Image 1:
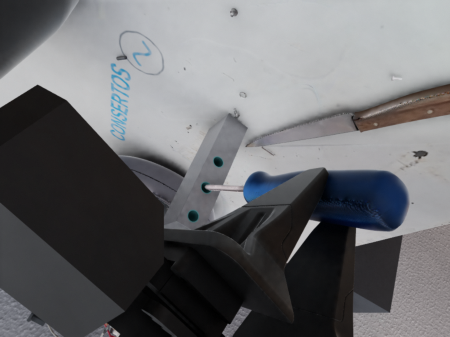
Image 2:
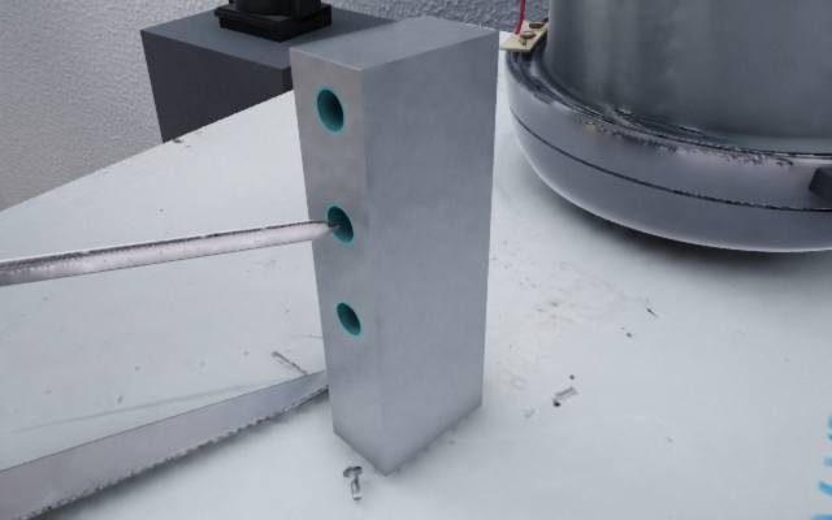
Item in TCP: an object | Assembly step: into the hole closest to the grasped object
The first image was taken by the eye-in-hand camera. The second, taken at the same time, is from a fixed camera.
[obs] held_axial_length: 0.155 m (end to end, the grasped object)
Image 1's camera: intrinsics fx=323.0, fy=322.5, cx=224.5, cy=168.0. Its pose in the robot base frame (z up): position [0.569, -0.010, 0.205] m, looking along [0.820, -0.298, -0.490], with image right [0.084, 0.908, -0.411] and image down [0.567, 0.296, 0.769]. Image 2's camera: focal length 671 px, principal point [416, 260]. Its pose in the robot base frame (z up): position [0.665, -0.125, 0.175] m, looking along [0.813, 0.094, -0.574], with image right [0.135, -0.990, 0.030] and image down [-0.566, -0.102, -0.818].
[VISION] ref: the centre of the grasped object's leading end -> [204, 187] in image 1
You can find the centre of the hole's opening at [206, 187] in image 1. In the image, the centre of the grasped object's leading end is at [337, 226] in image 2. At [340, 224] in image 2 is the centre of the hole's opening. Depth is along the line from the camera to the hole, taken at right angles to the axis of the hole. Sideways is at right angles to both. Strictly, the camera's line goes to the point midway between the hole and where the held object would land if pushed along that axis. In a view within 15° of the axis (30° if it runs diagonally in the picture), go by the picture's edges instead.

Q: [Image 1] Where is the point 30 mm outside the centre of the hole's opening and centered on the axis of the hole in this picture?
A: [225, 178]
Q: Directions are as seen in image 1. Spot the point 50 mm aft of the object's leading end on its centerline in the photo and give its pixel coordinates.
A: [239, 189]
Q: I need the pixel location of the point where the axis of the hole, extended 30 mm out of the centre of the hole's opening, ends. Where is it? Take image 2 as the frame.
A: [215, 280]
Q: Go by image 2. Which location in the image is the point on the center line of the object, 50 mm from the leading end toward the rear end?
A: [79, 260]
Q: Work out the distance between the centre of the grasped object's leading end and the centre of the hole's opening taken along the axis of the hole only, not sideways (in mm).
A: 2.1 mm
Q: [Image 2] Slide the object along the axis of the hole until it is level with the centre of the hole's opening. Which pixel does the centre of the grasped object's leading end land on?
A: [345, 223]
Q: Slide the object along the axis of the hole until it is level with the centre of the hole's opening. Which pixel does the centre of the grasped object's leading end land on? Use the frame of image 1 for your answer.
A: [203, 187]
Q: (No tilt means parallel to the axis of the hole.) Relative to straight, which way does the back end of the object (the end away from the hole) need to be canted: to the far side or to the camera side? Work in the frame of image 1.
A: Far side
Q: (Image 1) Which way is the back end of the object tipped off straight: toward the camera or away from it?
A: The back end is tipped toward the camera.
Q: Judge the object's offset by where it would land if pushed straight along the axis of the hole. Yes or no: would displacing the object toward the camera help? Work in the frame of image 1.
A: No
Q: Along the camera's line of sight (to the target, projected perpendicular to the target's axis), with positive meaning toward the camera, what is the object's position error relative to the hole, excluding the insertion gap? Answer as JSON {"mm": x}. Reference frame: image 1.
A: {"mm": 2.1}
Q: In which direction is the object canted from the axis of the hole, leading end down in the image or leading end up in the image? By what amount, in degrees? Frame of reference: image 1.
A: up, 13.1 degrees
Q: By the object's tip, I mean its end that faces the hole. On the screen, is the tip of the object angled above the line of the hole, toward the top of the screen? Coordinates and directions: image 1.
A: Yes
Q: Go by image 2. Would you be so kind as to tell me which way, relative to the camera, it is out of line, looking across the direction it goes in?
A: Toward the camera
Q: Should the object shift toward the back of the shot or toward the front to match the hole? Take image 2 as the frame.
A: Toward the back
